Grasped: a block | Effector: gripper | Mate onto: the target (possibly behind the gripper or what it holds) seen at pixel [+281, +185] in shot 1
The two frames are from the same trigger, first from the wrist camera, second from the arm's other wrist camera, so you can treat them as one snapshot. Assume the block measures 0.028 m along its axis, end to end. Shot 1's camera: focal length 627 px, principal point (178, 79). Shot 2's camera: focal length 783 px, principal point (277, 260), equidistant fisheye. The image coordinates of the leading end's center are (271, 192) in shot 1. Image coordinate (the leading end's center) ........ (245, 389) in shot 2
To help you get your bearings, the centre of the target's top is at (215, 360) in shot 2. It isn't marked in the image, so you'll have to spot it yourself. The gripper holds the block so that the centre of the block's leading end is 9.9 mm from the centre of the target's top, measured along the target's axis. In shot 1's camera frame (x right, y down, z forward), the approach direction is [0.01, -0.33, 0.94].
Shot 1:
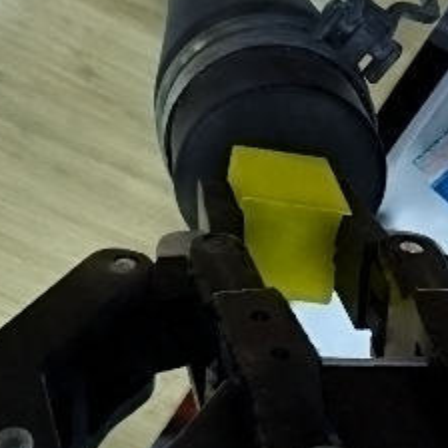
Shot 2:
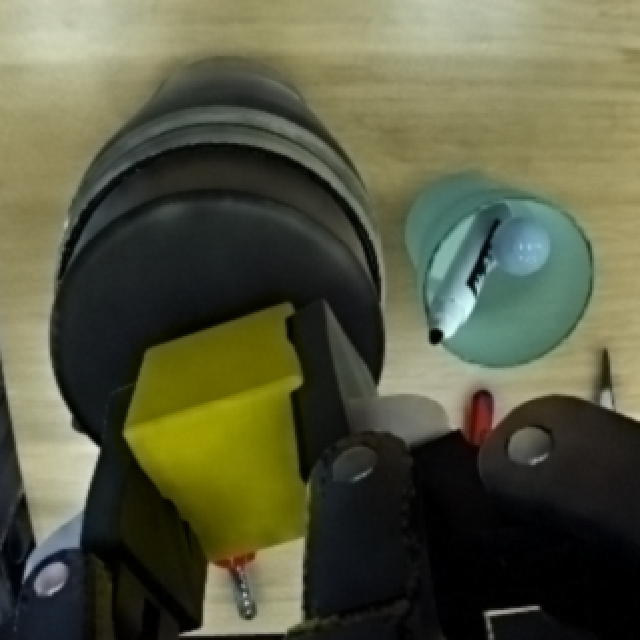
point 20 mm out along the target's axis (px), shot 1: (291, 222)
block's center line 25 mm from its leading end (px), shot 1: (284, 244)
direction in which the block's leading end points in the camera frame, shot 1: [0.02, -0.34, 0.94]
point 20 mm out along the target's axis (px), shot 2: (213, 414)
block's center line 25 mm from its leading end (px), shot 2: (247, 468)
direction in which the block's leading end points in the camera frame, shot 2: [-0.05, -0.32, 0.95]
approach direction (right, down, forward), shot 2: [-0.05, -0.32, 0.95]
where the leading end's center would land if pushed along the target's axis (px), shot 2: (244, 364)
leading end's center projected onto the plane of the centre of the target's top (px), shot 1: (267, 175)

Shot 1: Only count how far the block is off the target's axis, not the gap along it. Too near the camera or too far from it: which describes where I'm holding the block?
Too near the camera.

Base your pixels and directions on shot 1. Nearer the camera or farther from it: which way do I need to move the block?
Farther from it.

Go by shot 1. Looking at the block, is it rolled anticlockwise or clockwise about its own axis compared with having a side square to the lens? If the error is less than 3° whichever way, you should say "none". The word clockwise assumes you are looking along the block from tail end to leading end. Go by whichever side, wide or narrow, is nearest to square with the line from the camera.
clockwise

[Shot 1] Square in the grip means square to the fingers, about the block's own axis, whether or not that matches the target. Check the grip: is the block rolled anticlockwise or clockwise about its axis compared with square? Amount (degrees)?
clockwise, 6.4°

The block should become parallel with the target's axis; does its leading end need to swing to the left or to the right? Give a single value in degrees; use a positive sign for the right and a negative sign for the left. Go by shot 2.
0.0
